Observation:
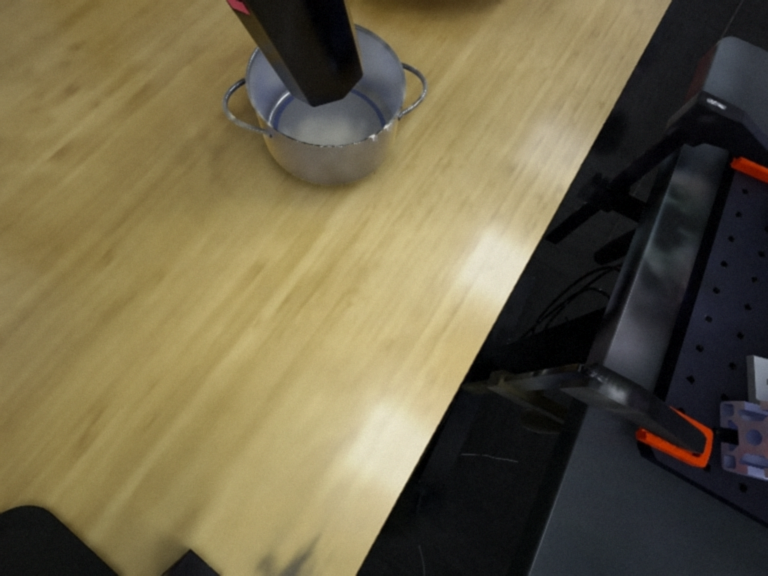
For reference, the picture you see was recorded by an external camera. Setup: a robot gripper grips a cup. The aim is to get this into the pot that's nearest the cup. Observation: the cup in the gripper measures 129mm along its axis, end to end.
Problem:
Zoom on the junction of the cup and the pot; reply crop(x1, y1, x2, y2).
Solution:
crop(180, 0, 440, 260)
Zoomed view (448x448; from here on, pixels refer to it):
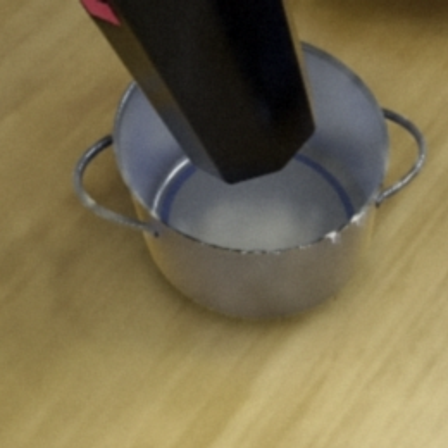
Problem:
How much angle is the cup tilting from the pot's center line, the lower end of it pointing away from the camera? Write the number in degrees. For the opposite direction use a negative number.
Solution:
-5
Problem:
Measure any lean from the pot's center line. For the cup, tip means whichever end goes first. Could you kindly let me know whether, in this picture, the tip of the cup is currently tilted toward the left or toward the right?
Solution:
The tip is tilted toward the right.
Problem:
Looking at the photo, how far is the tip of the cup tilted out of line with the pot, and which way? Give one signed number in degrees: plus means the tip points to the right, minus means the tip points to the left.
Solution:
19°
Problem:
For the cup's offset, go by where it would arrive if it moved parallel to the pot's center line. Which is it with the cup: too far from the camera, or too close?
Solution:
Too close to the camera, 9.8 mm.
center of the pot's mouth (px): (254, 135)
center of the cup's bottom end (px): (253, 130)
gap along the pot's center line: 12.5 mm
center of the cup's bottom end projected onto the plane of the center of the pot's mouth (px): (254, 154)
